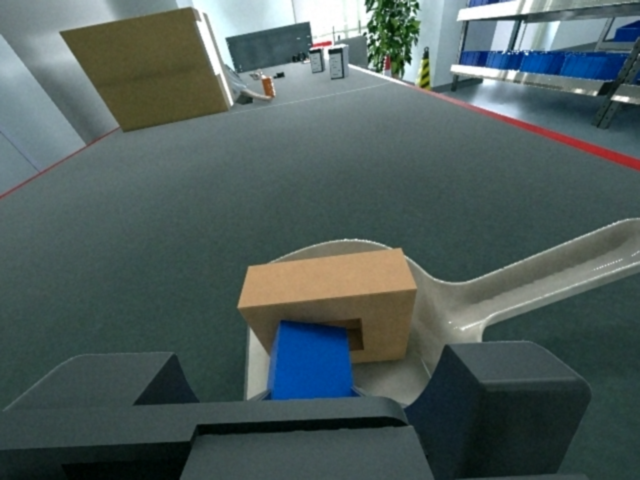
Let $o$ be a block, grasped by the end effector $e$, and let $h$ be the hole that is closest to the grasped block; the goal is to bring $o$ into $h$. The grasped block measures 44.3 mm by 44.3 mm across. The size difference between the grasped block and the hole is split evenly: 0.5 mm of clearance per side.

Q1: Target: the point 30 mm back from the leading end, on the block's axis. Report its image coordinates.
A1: (306, 386)
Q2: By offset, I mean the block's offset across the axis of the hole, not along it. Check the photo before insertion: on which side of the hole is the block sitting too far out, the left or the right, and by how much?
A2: The left, 17.3 mm
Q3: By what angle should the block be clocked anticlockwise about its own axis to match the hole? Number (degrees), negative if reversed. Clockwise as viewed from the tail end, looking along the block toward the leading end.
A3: 23.9
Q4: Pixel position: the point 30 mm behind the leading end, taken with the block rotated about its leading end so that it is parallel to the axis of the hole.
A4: (305, 386)
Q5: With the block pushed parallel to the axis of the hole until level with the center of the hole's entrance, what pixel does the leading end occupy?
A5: (306, 338)
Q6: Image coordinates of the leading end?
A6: (306, 339)
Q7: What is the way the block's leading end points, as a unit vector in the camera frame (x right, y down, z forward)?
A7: [-0.03, -0.65, 0.76]
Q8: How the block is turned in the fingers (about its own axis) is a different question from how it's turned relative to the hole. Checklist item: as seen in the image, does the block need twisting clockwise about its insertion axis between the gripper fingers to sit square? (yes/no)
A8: No
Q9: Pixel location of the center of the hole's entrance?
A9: (331, 338)
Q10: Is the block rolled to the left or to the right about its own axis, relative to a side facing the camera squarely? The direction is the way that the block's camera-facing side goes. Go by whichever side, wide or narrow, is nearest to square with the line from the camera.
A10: right
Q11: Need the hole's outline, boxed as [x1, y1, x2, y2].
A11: [292, 317, 363, 355]
